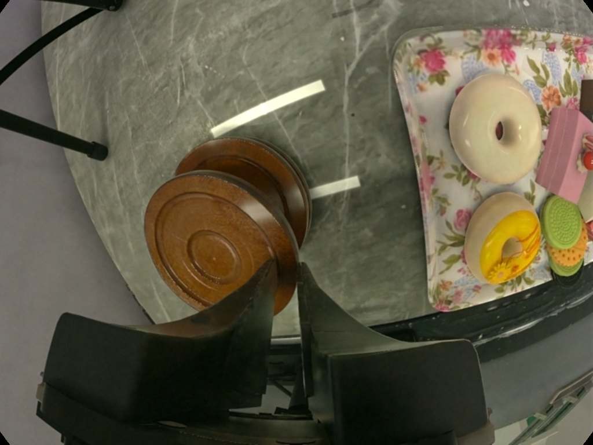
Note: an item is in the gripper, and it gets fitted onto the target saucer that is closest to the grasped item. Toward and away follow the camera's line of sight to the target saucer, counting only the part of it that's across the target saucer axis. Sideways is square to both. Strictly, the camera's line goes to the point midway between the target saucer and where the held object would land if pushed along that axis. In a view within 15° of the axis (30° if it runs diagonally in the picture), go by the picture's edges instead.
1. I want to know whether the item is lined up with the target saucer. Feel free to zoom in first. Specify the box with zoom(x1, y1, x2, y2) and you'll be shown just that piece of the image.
zoom(50, 100, 360, 410)
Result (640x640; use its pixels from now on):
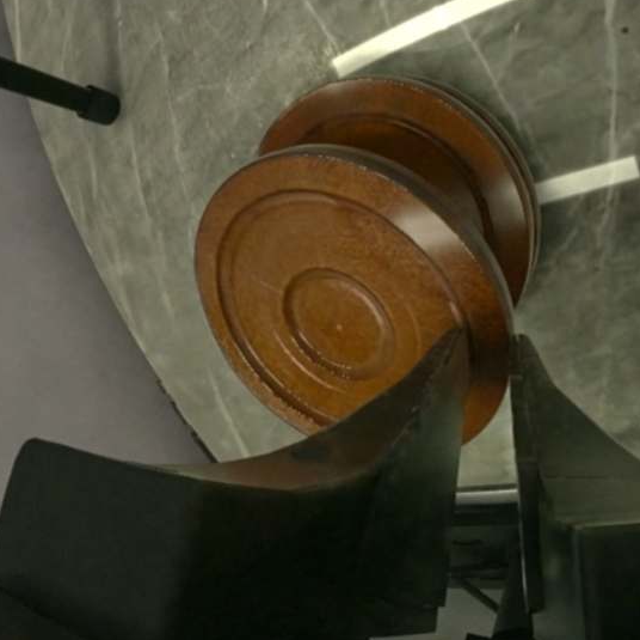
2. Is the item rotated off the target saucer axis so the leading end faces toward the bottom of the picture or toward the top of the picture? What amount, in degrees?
0 degrees
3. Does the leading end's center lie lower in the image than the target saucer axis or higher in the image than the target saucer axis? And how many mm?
lower, 12 mm
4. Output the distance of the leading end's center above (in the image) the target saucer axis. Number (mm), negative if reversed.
-12
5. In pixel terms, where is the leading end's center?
(347, 313)
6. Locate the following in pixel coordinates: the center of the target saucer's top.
(372, 237)
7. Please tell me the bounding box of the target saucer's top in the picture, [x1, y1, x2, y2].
[247, 77, 531, 366]
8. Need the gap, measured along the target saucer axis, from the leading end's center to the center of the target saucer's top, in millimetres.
28 mm
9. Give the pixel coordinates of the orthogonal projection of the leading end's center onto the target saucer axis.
(335, 272)
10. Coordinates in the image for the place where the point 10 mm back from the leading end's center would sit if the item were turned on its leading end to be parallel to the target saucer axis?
(332, 330)
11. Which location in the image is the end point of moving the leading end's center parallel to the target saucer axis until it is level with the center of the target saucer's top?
(381, 274)
